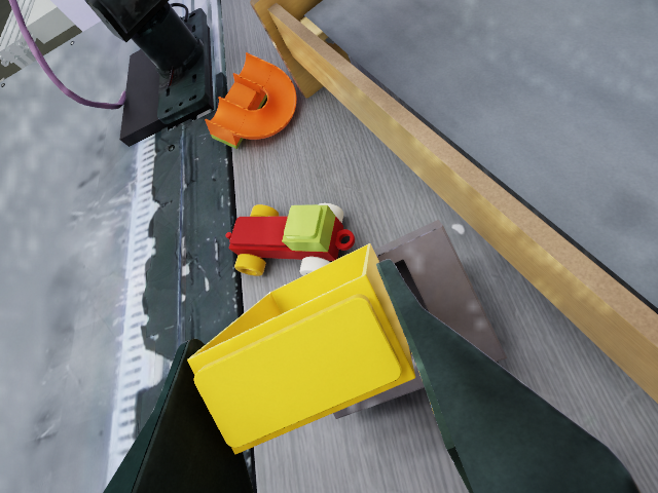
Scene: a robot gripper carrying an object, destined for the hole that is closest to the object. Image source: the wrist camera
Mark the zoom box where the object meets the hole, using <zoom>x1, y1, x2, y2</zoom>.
<zoom>160, 93, 560, 493</zoom>
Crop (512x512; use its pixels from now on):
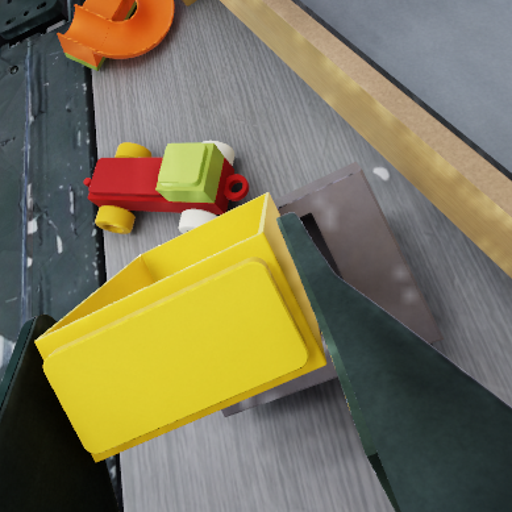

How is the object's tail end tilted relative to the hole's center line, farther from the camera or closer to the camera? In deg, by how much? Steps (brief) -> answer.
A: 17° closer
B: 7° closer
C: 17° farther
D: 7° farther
If it were straight, the object would be seen about 21° from end-on
It's seen about 14° from end-on
Its tail end leans 21 - 14 = 7° closer to the camera, so its leading end points farther from the camera
So: B

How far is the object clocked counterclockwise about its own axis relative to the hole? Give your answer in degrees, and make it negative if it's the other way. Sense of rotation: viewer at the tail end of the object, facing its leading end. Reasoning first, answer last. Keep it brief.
Across its leading end, its midline runs from (201, 224) to (237, 295)
Matched to the hole, that would run from (201, 224) to (237, 295)
So it's rolled about 0°
So: 0

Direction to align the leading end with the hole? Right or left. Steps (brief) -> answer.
Leading end at (219, 260), hole at (261, 280)
Gap along the axis ≈ 12.0 mm
Pushed straight in, it lands at (224, 251)
Its miss has a component of 44.6 px left
Scale that way ≈ 2.22 px/mm
Offset = 44.6 / 2.22 = 20.1 mm
So: right

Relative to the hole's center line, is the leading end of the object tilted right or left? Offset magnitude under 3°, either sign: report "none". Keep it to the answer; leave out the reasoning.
none

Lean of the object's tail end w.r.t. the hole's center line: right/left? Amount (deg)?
right, 1°

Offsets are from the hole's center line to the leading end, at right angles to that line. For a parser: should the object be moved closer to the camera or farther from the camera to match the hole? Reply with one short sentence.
It should be moved farther from the camera.

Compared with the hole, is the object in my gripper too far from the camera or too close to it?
It's too close to the camera.

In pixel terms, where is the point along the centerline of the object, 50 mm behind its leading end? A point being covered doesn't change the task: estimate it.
(202, 294)

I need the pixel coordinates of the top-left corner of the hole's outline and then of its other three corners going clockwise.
(177, 272), (311, 212), (349, 289), (215, 343)

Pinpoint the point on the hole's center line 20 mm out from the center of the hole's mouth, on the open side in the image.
(256, 298)

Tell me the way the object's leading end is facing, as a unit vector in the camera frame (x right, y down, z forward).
[0.12, -0.10, 0.99]

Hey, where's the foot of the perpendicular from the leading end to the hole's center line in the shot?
(258, 290)

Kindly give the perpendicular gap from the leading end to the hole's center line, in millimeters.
21.3 mm
